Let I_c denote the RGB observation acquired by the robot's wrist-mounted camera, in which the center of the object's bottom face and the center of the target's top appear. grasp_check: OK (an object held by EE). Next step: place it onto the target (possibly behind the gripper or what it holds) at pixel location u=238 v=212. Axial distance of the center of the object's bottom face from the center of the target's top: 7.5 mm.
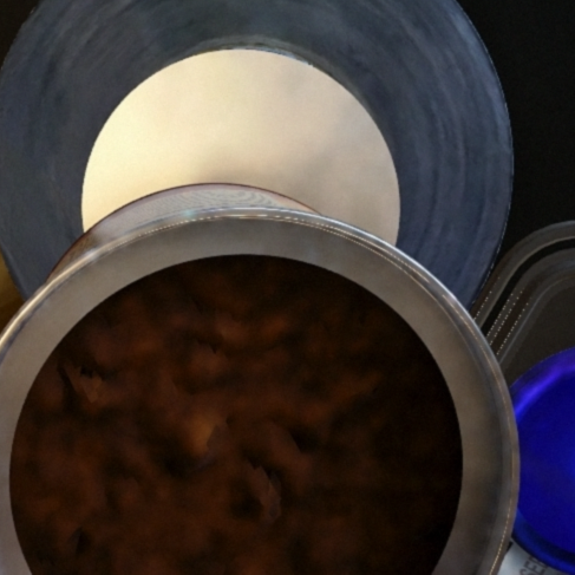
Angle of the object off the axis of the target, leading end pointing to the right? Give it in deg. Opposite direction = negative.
-8.4

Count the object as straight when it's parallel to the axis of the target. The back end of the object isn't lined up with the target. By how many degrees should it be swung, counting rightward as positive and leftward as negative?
-8.4°

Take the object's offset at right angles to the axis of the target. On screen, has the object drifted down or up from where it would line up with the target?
Down

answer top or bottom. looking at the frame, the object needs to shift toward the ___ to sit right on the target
top

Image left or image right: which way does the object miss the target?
Image left

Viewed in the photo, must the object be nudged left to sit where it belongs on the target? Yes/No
No

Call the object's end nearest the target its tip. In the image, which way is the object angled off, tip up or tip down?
Tip down
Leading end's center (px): (214, 371)
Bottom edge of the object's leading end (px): (215, 549)
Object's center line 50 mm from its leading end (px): (236, 461)
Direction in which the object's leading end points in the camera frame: [-0.09, -0.13, 0.99]
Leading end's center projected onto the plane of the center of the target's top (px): (217, 360)
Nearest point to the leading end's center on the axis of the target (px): (237, 217)
